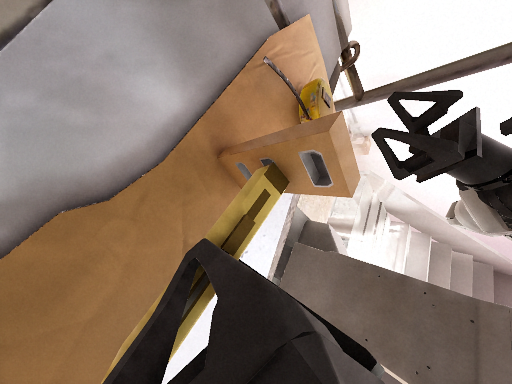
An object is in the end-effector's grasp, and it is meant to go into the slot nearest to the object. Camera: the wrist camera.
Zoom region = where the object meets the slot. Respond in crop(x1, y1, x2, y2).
crop(210, 140, 340, 270)
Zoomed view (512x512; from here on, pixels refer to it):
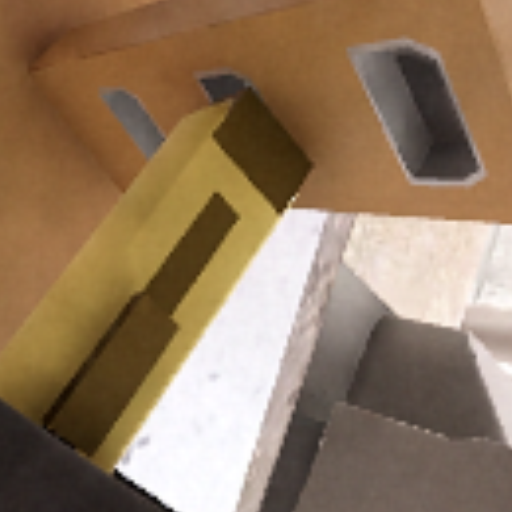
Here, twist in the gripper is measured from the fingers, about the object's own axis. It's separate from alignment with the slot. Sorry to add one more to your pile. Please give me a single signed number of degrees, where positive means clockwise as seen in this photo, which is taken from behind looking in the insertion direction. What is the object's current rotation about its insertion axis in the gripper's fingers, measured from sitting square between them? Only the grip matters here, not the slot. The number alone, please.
-10
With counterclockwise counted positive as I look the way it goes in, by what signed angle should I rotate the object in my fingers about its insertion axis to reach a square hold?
-10°
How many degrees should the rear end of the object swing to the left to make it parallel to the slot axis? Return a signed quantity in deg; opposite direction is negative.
1
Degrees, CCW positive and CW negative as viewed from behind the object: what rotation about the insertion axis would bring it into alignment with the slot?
-11°
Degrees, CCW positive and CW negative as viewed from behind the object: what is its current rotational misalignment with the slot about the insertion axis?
11°
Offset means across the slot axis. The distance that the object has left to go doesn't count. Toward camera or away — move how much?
3 mm away from the camera.
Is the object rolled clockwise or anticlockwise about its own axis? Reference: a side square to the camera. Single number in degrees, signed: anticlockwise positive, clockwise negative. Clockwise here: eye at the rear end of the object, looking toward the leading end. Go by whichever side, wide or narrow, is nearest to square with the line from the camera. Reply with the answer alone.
-24
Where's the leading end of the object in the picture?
[263, 132]
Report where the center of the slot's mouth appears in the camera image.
[252, 128]
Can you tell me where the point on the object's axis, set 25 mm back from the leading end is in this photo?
[200, 219]
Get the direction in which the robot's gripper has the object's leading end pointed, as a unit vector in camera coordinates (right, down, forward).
[0.54, -0.72, 0.43]
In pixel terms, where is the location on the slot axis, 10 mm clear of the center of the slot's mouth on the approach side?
[228, 160]
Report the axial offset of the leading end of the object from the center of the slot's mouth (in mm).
1 mm
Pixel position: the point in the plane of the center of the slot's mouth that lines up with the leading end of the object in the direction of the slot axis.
[266, 129]
